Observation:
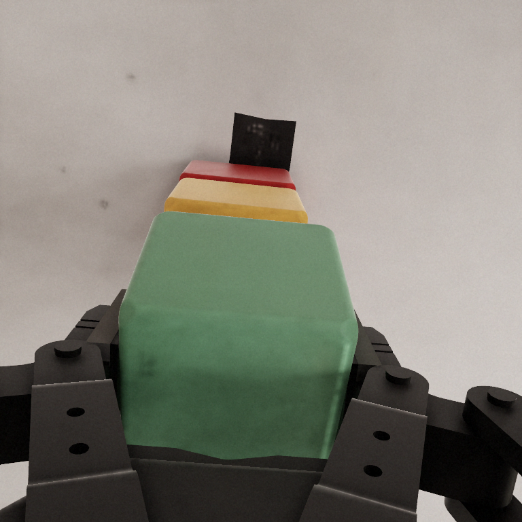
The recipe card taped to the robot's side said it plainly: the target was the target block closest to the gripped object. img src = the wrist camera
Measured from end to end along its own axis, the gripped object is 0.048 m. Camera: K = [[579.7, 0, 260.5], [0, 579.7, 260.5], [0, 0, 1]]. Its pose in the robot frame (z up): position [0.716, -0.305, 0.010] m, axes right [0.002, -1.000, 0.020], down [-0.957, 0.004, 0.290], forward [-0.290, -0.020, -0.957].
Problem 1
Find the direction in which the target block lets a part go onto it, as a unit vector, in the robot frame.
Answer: [0.00, 0.00, -1.00]

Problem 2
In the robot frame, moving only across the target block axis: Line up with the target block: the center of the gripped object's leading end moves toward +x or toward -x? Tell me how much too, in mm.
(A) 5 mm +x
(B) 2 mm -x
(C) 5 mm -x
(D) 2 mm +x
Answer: C

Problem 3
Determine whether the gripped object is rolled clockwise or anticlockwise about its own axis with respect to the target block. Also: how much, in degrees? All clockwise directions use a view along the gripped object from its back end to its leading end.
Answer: anticlockwise, 1°

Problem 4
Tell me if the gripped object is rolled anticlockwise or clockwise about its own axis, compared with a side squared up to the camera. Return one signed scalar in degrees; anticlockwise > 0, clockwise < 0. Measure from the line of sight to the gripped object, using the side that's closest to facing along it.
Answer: -2

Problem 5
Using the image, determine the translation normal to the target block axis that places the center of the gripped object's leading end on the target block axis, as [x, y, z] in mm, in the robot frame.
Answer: [-5.1, 3.3, 0.0]

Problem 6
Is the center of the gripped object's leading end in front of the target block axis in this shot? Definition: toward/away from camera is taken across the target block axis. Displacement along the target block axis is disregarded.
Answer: yes

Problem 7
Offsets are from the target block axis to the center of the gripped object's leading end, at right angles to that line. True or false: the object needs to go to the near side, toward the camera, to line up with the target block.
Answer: False

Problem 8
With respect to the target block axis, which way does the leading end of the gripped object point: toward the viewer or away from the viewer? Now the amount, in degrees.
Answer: toward, 12°

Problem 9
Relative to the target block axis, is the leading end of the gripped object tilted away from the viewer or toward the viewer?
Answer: toward

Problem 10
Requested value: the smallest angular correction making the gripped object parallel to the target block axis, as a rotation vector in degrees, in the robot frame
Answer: [1, 12, 0]
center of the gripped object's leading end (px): (238, 291)
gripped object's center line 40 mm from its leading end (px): (232, 386)
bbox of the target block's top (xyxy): [156, 199, 308, 345]
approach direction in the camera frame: [-0.02, -0.29, 0.96]
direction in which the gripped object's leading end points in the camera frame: [0.00, -0.49, 0.87]
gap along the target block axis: 30 mm
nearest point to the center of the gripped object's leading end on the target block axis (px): (227, 308)
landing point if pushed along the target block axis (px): (239, 260)
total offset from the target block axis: 6 mm
